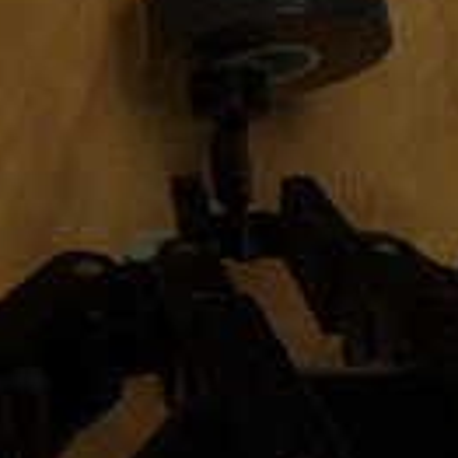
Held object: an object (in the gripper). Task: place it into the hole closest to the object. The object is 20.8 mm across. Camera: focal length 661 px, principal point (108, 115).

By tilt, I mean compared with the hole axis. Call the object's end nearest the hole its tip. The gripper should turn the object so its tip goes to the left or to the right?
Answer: So the tip goes to the left.
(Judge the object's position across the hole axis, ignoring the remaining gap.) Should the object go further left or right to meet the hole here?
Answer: right
